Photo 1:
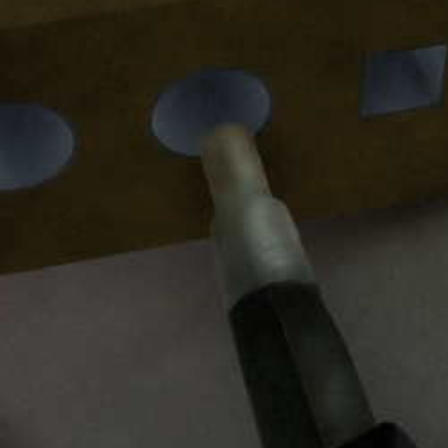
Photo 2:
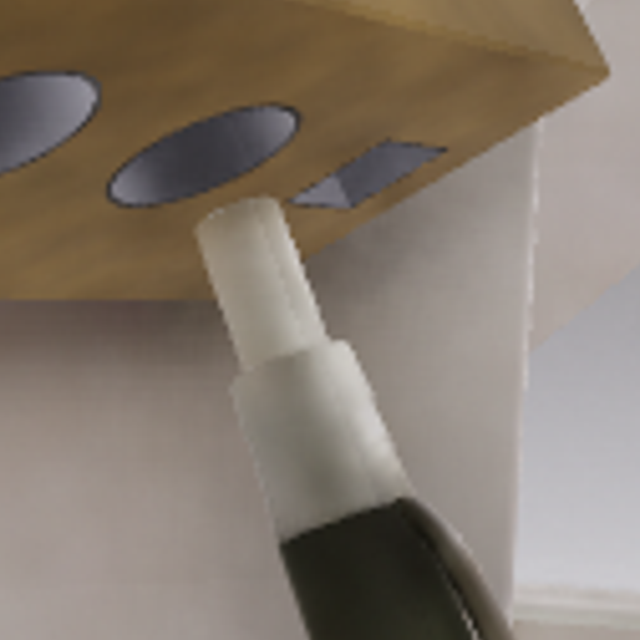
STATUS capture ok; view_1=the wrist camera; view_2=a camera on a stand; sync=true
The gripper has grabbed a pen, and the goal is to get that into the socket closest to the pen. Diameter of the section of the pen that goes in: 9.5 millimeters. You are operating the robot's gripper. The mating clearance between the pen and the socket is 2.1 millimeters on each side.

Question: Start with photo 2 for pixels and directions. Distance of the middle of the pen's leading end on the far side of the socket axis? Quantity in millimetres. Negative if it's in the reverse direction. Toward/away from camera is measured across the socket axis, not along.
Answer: +0.4
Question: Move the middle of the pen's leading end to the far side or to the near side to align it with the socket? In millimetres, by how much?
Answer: Near side, 0.4 mm
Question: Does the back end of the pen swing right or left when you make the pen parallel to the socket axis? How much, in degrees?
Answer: Right, 3 degrees
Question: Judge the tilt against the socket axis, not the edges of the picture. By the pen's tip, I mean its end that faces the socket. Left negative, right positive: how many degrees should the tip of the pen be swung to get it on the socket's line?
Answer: -3°
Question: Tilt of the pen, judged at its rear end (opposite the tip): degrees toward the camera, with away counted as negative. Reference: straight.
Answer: -3°
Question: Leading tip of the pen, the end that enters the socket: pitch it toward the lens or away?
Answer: Away
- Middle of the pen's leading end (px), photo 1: (224, 139)
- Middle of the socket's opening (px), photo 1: (211, 114)
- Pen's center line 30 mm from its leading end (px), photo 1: (299, 374)
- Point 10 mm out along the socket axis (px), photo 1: (230, 178)
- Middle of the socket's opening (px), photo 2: (204, 157)
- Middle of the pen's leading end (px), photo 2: (234, 212)
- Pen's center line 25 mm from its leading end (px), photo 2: (362, 559)
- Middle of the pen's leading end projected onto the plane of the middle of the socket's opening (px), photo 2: (210, 157)
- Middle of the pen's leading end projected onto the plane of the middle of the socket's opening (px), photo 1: (216, 112)
